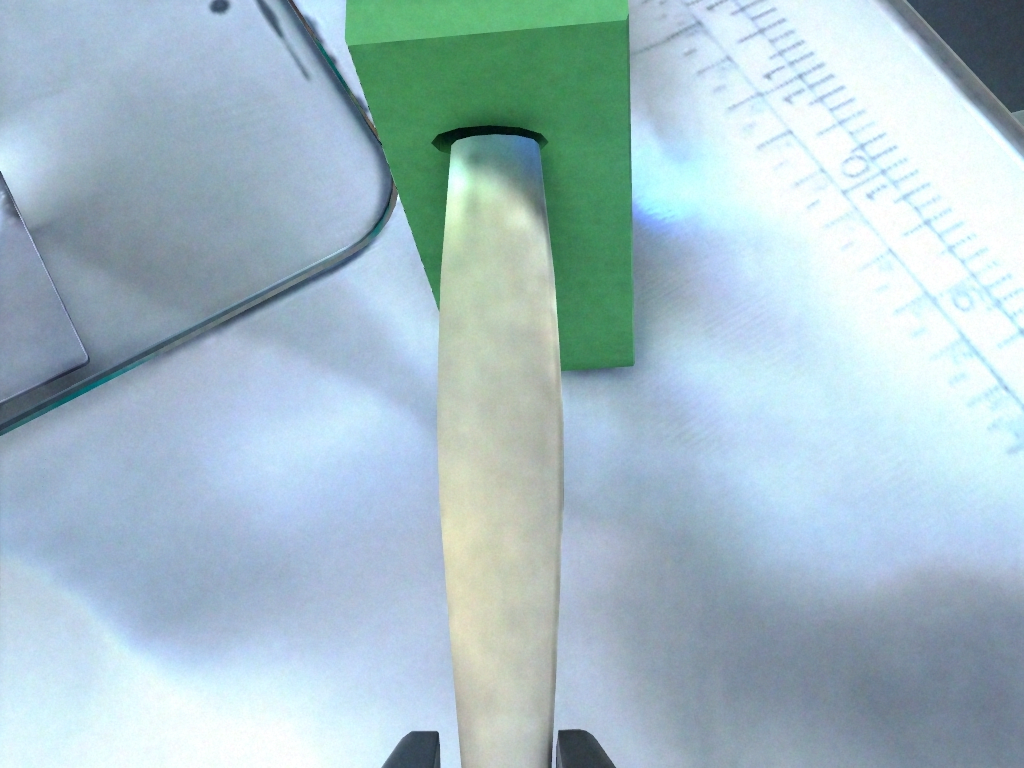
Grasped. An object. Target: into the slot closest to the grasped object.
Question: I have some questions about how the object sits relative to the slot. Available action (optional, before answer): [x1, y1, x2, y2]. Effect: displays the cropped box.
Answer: [290, 50, 790, 550]
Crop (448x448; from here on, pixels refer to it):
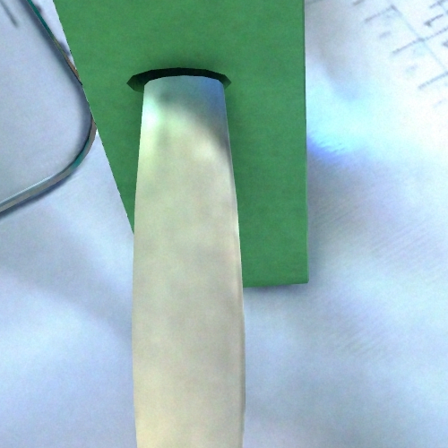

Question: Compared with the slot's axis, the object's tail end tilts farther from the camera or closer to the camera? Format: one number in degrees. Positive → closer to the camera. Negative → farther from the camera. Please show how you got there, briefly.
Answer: If it were straight, the object would be seen about 54° from end-on
It's seen about 54° from end-on
Its tail end leans 54 - 54 = 0°
=> 0

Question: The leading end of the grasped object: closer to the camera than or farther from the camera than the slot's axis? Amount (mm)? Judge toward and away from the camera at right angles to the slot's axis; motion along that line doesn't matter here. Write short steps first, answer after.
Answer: Leading end at (183, 84), slot at (179, 82)
Gap along the axis ≈ 2.7 mm
Pushed straight in, it lands at (183, 67)
Its miss has a component of 15.3 px closer to the camera
Scale that way ≈ 4.65 px/mm
Offset = 15.3 / 4.65 = 3.3 mm
=> 3.3 mm closer

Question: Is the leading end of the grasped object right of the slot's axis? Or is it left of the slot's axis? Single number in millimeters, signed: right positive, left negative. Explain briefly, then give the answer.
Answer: Leading end at (183, 84), slot at (179, 82)
Gap along the axis ≈ 2.7 mm
Pushed straight in, it lands at (183, 67)
Its miss has a component of 4.6 px right
Scale that way ≈ 7.69 px/mm
Offset = 4.6 / 7.69 = 0.6 mm
=> 0.6
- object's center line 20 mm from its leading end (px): (186, 223)
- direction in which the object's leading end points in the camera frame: [-0.02, -0.91, 0.41]
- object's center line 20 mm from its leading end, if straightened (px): (187, 223)
